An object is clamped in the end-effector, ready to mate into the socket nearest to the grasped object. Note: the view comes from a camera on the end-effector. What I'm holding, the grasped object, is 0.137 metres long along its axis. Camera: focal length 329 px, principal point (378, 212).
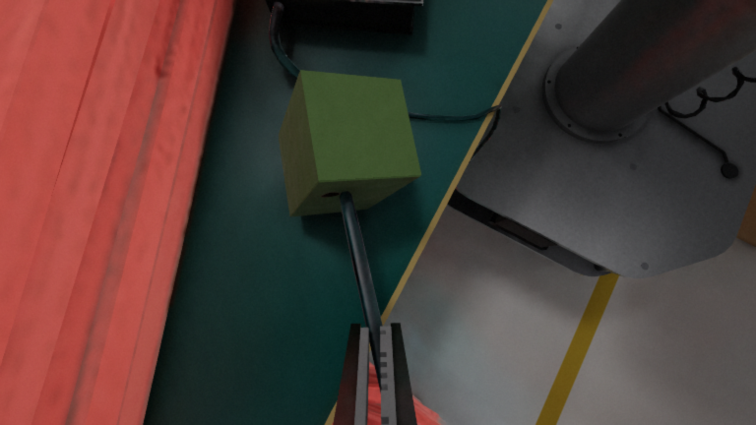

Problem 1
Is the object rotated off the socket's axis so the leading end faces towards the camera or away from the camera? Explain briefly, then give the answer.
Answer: If it were straight, the object would be seen about 76° from end-on
It's seen about 72° from end-on
Its rear end leans 76 - 72 = 4° towards the camera, so its leading end points away from the camera
Answer: Away

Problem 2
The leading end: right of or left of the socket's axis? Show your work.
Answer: Leading end at (344, 192), socket at (330, 194)
Gap along the axis ≈ 0.6 mm
Pushed straight in, it lands at (344, 191)
Its miss has a component of 14.6 px right
Scale that way ≈ 2.35 px/mm
Offset = 14.6 / 2.35 = 6.2 mm
Answer: Right

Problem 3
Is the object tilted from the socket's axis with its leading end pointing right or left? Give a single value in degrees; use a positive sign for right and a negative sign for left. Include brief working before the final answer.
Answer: Leading end at (344, 192)
50 mm back along its center line: (371, 312)
If it were straight, that would be at (366, 312)
The difference has a component of 4.9 px right
At about 2.54 px/mm, that's 4.9 / 2.54 = 1.9 mm
Its rear end leans asin(1.9 / 50) = 2° that way, so its leading end points left
Answer: -2

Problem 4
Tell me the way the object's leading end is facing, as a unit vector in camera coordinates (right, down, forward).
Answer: [-0.23, -0.95, 0.23]

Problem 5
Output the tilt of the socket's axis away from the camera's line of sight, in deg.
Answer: 76 degrees

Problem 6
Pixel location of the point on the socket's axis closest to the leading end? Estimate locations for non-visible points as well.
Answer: (330, 196)
